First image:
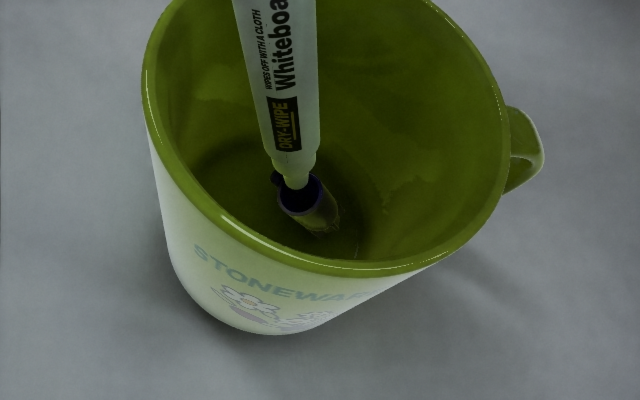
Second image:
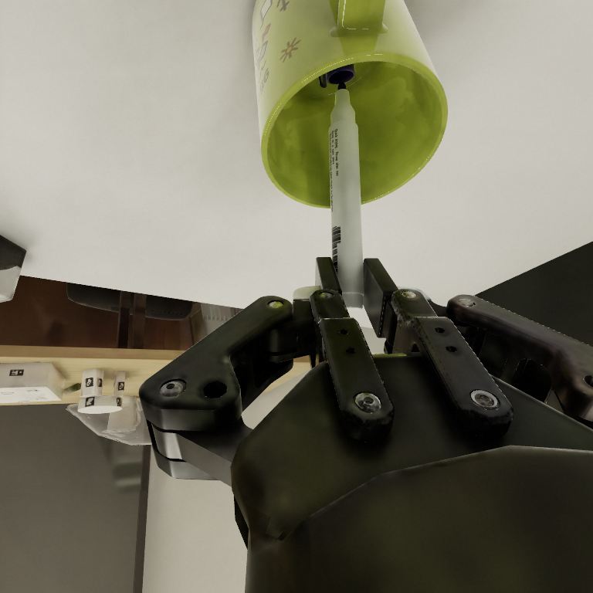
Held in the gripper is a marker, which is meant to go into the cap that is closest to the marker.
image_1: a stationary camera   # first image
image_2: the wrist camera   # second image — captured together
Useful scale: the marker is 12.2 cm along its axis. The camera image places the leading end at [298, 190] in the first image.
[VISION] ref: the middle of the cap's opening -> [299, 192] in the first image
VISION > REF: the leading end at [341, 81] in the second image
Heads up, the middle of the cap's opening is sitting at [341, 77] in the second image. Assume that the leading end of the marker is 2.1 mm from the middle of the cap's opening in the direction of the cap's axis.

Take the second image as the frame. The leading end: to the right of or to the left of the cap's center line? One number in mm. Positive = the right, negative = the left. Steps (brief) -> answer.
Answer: Leading end at [341, 81], cap at [341, 77]
Gap along the axis ≈ 2.1 mm
Pushed straight in, it lands at [341, 77]
Its miss has a component of 0.2 px to the right
Scale that way ≈ 1.94 px/mm
Offset = 0.2 / 1.94 = 0.1 mm
So: 0.1
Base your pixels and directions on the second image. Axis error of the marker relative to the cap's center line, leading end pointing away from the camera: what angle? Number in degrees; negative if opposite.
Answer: 17
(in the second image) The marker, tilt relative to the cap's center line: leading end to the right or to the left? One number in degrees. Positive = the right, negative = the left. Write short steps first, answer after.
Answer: Leading end at [341, 81]
50 mm back along its center line: [344, 168]
If it were straight, that would be at [353, 177]
The difference has a component of 7.1 px to the left
At about 1.95 px/mm, that's 7.1 / 1.95 = 3.6 mm
Its rear end leans asin(3.6 / 50) = 4° that way, so its leading end points to the right
So: 4
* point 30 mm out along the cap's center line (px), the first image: [264, 159]
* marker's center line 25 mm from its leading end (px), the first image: [292, 147]
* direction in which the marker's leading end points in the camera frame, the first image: [0.02, 0.46, 0.89]
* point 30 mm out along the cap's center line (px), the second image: [347, 135]
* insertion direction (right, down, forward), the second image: [-0.13, -0.99, -0.09]
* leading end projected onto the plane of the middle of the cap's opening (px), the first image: [300, 192]
